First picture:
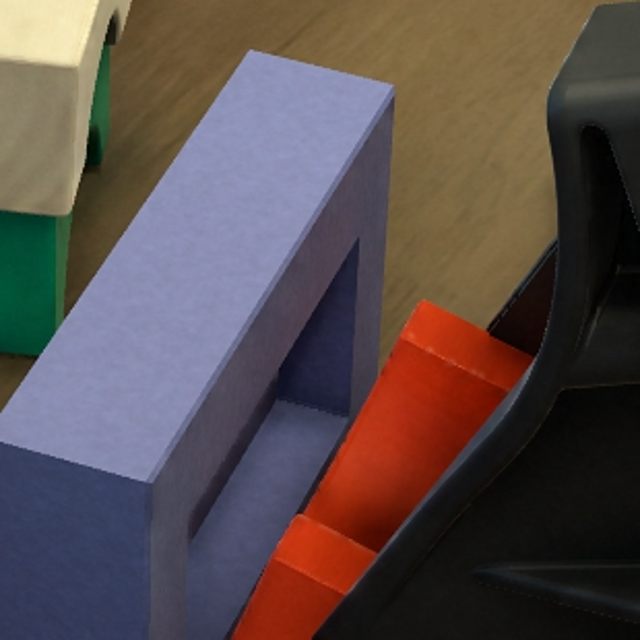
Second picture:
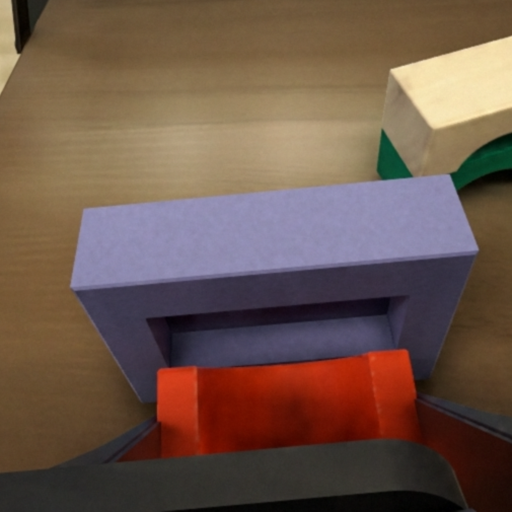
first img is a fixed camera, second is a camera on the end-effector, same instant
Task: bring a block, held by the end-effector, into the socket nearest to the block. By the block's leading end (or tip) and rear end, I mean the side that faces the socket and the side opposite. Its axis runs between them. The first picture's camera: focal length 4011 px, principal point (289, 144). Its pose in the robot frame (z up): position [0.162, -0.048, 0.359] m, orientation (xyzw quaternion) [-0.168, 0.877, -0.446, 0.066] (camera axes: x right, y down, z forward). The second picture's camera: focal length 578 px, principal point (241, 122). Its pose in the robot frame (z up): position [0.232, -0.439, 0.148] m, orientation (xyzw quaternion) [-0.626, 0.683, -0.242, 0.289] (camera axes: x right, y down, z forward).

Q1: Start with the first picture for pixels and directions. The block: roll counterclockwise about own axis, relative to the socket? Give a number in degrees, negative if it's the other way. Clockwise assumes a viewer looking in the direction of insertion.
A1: -1.4
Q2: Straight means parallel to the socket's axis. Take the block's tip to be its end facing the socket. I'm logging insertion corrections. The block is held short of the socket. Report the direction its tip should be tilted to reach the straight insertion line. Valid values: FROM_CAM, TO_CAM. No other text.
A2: FROM_CAM
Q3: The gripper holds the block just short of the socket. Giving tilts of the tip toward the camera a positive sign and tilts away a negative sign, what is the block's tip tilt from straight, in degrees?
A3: +11.4°
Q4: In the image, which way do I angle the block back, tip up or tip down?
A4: Tip down
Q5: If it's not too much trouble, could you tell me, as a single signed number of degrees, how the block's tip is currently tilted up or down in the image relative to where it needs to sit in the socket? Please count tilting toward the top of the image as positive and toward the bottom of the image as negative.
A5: +12.8°
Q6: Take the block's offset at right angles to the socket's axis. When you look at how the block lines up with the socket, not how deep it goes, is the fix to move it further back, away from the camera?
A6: No
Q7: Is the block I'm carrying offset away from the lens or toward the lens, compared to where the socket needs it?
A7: It's offset away from the lens.
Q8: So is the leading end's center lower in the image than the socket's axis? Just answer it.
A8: yes
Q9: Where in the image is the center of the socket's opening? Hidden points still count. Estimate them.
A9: (273, 465)
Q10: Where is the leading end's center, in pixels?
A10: (314, 490)
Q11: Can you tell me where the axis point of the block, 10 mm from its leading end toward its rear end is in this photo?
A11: (379, 525)
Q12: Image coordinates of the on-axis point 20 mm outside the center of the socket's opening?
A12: (412, 504)
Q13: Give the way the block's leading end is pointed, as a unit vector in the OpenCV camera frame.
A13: [-0.88, -0.47, 0.09]
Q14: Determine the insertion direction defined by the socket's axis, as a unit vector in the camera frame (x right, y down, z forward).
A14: [-0.93, -0.24, 0.27]
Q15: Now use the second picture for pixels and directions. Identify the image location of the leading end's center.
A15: (281, 362)
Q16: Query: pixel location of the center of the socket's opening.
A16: (279, 336)
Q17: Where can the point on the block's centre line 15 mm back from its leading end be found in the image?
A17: (287, 428)
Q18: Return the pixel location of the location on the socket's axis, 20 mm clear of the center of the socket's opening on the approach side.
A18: (287, 418)
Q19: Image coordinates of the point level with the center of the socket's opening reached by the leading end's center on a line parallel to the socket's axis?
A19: (279, 340)
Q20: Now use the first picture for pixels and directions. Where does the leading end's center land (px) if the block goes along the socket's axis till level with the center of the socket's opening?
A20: (272, 478)
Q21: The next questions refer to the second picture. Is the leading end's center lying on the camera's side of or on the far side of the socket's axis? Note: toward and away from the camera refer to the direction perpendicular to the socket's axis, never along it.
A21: far side
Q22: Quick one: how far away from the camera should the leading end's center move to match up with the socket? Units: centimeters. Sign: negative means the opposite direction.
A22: -0.2
